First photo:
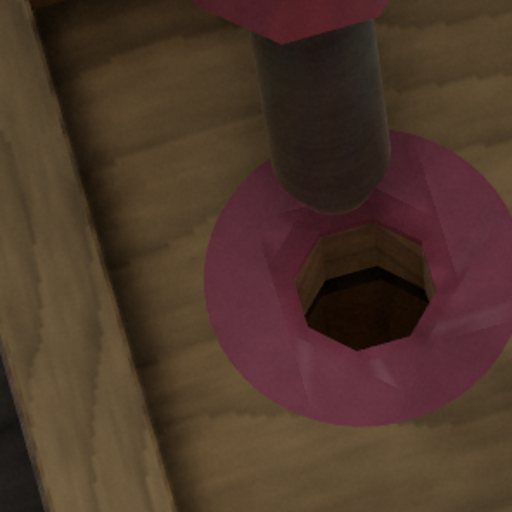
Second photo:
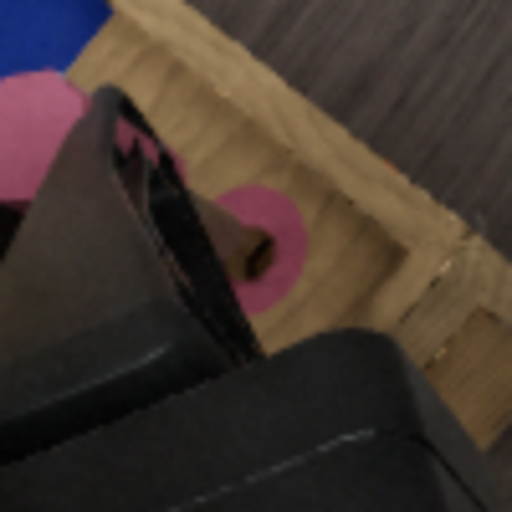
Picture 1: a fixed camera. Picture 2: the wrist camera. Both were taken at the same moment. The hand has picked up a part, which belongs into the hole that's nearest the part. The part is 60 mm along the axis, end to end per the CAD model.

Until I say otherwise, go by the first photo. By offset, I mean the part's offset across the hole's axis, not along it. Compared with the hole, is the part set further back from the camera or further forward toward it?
Further back
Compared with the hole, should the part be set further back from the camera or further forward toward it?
Further forward
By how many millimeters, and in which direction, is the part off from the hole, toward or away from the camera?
2.5 mm away from the camera
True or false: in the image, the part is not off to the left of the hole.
False
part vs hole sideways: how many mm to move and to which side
1.3 mm, right
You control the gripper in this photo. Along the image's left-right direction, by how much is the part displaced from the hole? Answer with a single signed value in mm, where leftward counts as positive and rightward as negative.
+1.3 mm
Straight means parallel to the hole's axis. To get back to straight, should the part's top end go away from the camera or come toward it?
Toward
